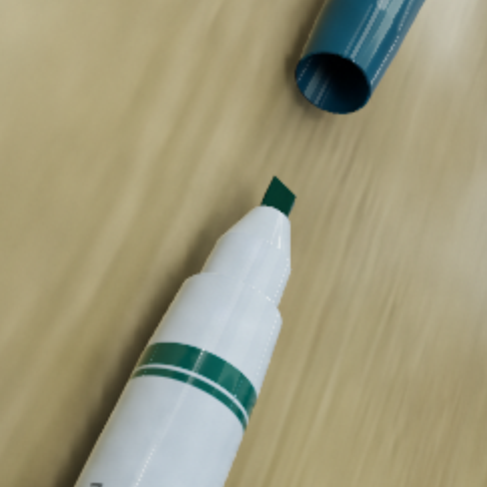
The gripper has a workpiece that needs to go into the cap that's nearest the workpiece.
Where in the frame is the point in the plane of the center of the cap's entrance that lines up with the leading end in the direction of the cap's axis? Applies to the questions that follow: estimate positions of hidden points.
[332, 80]

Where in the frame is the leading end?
[281, 182]

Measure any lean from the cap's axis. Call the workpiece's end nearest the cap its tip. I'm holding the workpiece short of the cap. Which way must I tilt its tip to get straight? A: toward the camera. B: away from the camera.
B

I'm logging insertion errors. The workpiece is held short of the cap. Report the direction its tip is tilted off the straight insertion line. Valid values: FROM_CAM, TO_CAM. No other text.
TO_CAM

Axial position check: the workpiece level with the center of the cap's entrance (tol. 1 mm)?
No

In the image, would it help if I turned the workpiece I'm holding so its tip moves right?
Yes

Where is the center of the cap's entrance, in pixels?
[332, 83]

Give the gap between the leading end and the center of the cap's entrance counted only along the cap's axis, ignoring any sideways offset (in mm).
25.6 mm

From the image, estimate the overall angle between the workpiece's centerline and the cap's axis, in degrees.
3°
